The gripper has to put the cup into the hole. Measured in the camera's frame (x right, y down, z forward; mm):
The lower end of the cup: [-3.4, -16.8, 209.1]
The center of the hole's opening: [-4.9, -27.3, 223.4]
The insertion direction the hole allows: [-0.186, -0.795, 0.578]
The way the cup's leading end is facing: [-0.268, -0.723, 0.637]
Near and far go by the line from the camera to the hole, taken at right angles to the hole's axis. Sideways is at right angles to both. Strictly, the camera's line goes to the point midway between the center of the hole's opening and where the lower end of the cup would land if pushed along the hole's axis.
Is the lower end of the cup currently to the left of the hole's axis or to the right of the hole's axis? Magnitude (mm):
Left, 1 mm

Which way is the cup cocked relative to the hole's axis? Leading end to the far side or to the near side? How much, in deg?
Far side, 4°

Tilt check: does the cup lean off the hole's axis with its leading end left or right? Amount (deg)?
Left, 6°

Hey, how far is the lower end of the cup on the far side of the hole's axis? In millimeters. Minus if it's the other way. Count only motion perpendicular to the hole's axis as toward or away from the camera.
-6
